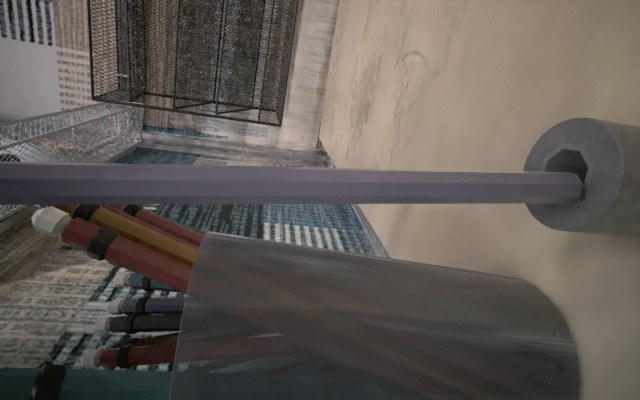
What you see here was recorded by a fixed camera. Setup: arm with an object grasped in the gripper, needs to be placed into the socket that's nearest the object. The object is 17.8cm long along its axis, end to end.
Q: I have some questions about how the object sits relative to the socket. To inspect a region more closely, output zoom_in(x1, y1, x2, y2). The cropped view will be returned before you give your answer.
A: zoom_in(440, 80, 640, 280)
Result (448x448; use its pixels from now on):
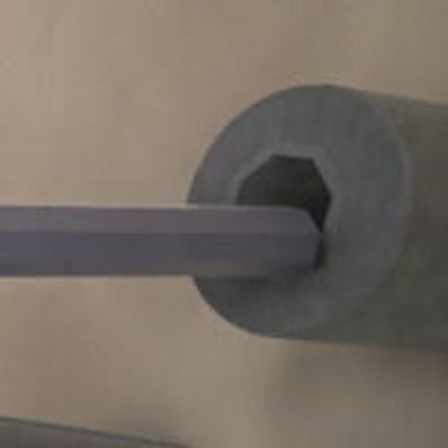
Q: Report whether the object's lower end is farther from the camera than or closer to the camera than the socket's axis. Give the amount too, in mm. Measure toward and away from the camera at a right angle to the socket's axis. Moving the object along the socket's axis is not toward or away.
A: closer, 4 mm
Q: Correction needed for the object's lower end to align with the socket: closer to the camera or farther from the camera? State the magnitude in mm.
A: farther, 4 mm
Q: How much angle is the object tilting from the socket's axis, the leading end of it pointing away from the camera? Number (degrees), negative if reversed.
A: 2.3
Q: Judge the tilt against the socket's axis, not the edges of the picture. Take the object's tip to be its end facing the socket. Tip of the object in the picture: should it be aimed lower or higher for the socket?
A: lower
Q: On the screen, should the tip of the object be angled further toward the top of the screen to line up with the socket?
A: No
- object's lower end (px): [293, 241]
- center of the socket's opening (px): [276, 211]
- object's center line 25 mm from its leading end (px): [74, 239]
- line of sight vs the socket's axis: 45.5°
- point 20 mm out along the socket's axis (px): [109, 189]
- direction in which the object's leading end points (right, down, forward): [0.98, 0.00, 0.20]
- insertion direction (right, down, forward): [0.98, 0.10, 0.18]
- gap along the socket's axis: 1 mm
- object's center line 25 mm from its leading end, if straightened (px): [71, 213]
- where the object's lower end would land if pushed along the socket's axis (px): [304, 242]
